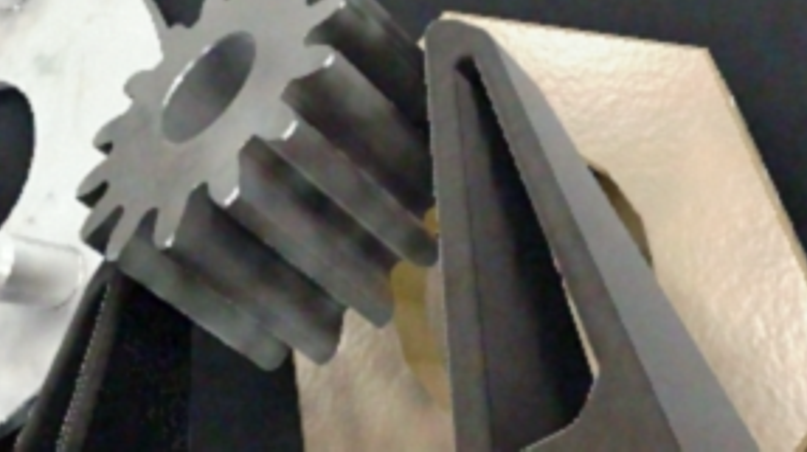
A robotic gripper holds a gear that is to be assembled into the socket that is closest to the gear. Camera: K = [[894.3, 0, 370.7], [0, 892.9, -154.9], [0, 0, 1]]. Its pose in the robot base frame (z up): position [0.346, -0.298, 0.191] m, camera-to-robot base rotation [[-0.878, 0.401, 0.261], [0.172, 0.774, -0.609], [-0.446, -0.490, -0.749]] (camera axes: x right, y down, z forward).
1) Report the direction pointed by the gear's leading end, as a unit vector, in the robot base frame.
[-0.16, 0.40, -0.90]

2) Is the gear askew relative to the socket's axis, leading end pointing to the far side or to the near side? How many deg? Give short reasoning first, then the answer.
Leading end at [340, 200]
20 mm back along its center line: [236, 111]
If it were straight, that would be at [257, 165]
The difference has a component of 49.3 px to the far side
At about 6.86 px/mm, that's 49.3 / 6.86 = 7.2 mm
Its rear end leans asin(7.2 / 20) = 21° that way, so its leading end points to the near side
Answer: near side, 21 deg

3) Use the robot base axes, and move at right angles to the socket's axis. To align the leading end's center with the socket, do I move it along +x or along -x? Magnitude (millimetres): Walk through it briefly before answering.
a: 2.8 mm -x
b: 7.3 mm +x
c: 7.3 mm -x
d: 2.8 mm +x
Move toward the bottom of the picture ≈ 0.9 mm, along [0.56, 0.83, 0.00]
Move to the far side ≈ -9.4 mm, along [0.83, -0.56, 0.00]
x: 0.9 × 0.56 + -9.4 × 0.83 = -7.3 mm
Answer: c

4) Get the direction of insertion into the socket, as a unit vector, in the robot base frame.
[0.00, 0.00, -1.00]

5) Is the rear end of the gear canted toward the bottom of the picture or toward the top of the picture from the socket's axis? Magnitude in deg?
up, 14 deg

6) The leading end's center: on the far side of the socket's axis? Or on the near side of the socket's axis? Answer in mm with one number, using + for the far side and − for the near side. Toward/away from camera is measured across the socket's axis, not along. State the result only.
+9.4

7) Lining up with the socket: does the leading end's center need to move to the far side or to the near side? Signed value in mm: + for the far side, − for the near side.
-9.4

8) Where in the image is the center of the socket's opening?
[514, 277]

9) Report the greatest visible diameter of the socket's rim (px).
308 px

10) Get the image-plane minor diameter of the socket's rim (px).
266 px

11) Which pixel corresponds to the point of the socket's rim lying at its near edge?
[654, 333]

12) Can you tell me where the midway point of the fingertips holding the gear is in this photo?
[292, 136]

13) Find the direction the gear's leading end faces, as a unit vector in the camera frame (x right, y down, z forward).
[0.61, 0.69, 0.39]

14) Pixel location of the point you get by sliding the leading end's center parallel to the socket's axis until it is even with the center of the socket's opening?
[464, 250]
